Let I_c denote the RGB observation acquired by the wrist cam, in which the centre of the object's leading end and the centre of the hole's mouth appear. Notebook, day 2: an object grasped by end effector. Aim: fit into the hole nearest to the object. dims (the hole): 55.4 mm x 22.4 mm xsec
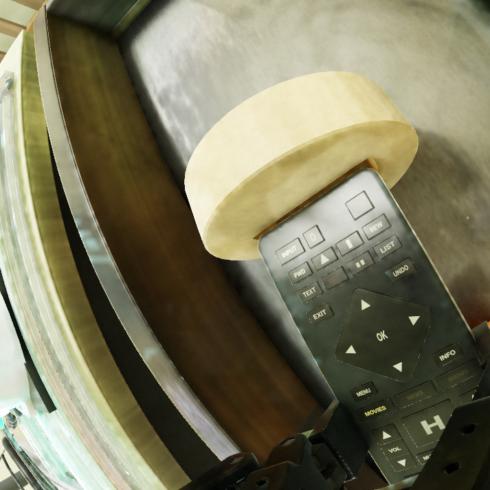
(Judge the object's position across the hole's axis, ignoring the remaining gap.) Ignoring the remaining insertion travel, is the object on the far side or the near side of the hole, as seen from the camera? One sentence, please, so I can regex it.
It is on the near side.
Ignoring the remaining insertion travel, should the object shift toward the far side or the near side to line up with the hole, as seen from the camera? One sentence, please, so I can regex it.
It should shift toward the far side.
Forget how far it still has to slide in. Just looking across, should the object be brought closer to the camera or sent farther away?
farther away
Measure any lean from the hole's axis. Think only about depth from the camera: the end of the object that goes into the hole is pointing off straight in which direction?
Toward the camera
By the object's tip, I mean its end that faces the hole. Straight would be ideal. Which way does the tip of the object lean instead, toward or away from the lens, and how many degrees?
Toward the lens, 3.1°
